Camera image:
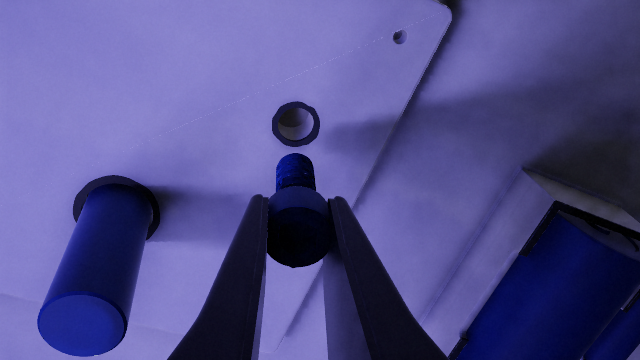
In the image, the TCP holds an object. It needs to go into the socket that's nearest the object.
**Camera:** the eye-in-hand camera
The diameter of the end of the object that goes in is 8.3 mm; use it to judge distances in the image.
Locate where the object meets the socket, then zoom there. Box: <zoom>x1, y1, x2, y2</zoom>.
<zoom>200, 70, 400, 270</zoom>
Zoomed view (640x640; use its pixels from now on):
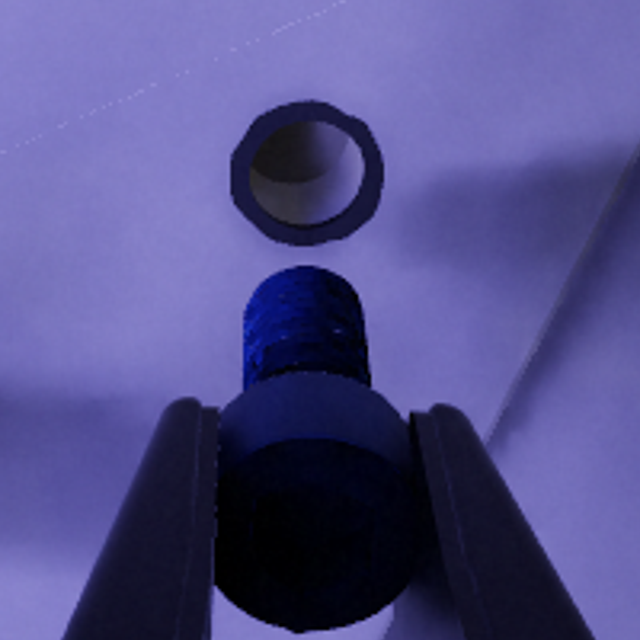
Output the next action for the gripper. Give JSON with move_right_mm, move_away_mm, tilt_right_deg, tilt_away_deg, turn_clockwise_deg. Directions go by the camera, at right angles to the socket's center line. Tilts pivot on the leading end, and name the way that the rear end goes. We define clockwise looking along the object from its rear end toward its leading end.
{"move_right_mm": 3.0, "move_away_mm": -2.7, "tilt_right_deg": 6, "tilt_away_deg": 2, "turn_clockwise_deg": 0}
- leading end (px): (304, 316)
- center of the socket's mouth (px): (307, 176)
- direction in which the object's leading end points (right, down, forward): [-0.04, -0.45, 0.89]
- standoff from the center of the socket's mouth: 17 mm
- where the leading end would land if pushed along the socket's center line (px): (278, 218)
